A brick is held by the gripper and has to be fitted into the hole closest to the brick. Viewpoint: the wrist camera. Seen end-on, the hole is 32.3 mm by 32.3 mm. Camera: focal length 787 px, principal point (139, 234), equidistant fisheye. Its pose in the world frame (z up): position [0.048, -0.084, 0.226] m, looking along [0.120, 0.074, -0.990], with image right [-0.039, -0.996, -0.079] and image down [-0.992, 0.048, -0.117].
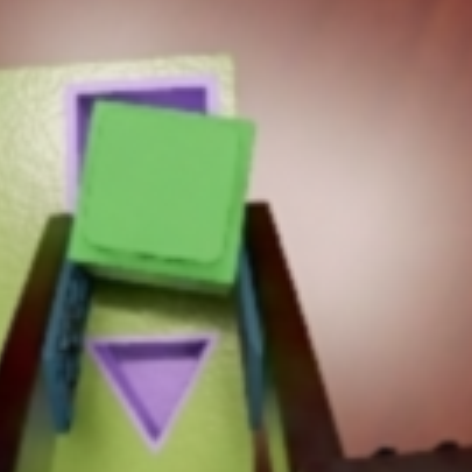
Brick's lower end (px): (170, 219)
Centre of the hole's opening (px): (143, 153)
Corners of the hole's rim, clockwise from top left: (76, 93), (206, 86), (213, 215), (79, 222)
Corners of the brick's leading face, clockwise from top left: (115, 146), (246, 164), (227, 295), (94, 275)
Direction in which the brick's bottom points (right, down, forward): [0.08, 0.13, 0.99]
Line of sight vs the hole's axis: 13°
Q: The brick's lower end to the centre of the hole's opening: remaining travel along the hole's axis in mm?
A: Unclear when looking along the axis: probably 0 to 18 mm. A side view would help.
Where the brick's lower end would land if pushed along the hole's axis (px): (171, 220)
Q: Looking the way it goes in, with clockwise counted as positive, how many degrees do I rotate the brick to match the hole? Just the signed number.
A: -11
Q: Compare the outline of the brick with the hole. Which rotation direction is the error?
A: Clockwise
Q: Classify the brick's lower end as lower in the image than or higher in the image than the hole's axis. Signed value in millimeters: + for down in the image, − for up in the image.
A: 16.6
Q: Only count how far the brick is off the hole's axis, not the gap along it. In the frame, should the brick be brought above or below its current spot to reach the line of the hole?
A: Above
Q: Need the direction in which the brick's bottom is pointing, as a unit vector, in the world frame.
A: [-0.02, 0.00, -1.00]
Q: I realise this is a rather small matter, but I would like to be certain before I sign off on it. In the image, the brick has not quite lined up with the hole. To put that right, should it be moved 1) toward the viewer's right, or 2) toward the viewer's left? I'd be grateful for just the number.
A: 2
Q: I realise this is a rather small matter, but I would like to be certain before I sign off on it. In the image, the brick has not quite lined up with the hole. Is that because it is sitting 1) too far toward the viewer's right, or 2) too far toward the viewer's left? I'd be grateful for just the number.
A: 1
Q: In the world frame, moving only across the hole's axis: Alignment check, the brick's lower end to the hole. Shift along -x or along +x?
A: +x
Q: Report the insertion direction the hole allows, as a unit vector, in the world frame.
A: [0.00, 0.00, -1.00]
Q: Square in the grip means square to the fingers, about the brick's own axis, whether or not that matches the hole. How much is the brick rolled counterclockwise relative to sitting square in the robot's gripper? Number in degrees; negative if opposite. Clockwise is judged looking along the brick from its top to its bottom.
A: -12
